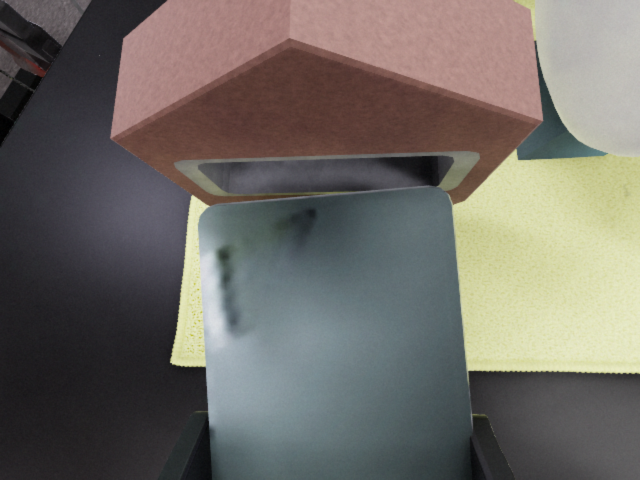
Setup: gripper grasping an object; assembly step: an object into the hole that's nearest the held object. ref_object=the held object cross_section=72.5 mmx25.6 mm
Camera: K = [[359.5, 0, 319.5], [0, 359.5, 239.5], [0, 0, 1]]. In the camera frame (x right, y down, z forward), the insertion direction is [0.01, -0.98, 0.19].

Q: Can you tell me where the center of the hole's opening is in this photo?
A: (324, 177)
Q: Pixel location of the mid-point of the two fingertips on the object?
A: (341, 409)
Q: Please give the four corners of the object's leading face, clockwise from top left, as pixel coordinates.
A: (200, 203), (445, 182), (426, 196), (228, 213)
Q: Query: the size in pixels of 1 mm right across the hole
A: 3.1
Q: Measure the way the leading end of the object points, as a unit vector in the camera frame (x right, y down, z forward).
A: [-0.07, -1.00, 0.05]
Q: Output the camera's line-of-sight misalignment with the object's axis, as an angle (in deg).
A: 81
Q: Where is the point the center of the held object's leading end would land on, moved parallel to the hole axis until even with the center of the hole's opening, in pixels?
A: (323, 173)
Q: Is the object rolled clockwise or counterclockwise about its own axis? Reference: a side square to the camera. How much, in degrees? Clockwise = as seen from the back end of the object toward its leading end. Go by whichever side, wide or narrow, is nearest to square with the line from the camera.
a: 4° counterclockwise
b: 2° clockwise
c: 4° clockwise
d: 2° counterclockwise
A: a
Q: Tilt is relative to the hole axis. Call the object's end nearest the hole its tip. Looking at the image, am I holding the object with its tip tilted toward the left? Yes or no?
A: Yes
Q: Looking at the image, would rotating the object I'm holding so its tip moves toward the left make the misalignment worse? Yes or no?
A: Yes
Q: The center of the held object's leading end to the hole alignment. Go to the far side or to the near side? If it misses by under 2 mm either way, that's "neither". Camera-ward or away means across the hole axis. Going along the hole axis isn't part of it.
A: far side
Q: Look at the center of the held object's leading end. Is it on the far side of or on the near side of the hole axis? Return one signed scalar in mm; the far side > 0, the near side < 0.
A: -3.5
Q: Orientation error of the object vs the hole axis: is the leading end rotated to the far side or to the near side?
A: near side
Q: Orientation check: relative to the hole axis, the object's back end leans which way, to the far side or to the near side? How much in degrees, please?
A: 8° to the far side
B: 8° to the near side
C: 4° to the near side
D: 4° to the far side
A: A
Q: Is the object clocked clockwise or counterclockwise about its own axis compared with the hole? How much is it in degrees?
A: 1° clockwise
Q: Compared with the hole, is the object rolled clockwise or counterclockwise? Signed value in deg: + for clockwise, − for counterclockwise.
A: +1
